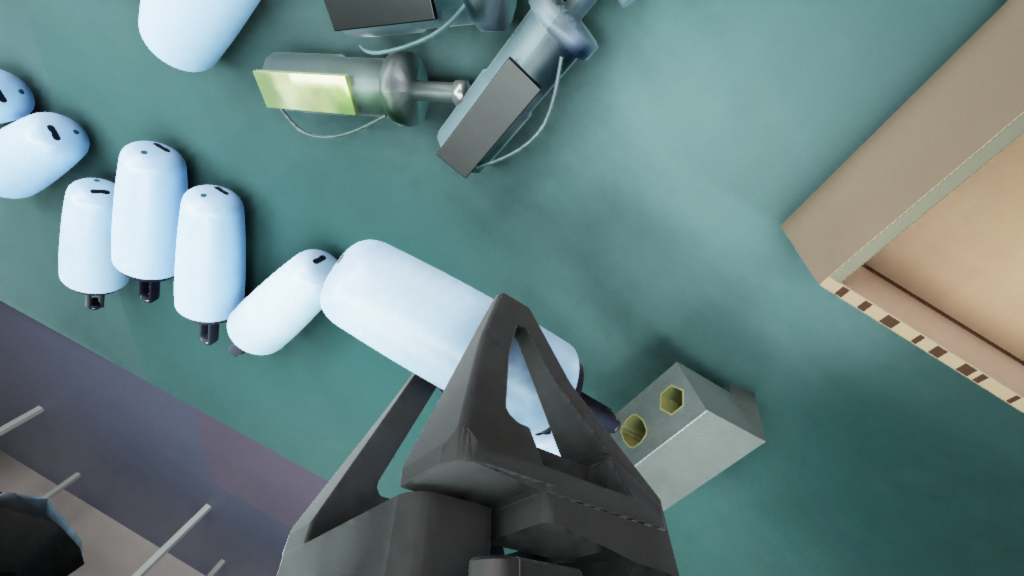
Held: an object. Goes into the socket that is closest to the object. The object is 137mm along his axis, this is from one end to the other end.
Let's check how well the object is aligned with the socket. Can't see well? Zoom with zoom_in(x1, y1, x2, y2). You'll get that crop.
zoom_in(580, 410, 680, 510)
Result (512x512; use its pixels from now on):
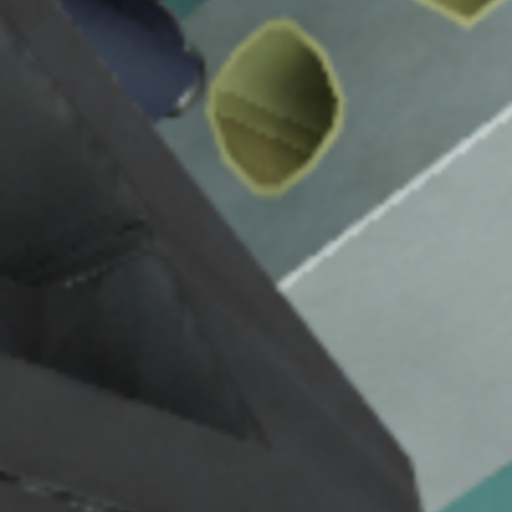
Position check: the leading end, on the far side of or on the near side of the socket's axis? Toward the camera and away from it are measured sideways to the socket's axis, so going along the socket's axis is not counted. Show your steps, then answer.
Leading end at [191, 89], socket at [273, 105]
Gap along the axis ≈ 11.7 mm
Pushed straight in, it lands at [282, 129]
Its miss has a component of 16.3 px to the near side
Scale that way ≈ 8.57 px/mm
Offset = 16.3 / 8.57 = 1.9 mm
Final answer: Near side
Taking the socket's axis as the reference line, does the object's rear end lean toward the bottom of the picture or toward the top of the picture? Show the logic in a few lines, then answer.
Leading end at [191, 89]
10 mm back along its center line: [113, 45]
If it were straight, that would be at [110, 52]
The difference has a component of 8.1 px toward the top of the picture
At about 11.87 px/mm, that's 8.1 / 11.87 = 0.7 mm
Its rear end leans asin(0.7 / 10) = 4° that way, so its leading end points toward the bottom of the picture
Final answer: Up
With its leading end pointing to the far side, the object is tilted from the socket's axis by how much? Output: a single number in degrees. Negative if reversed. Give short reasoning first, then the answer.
If it were straight, the object would be seen about 46° from end-on
It's seen about 46° from end-on
Its rear end leans 46 - 46 = 0°
Final answer: 0
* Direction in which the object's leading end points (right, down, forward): [0.77, 0.51, 0.39]
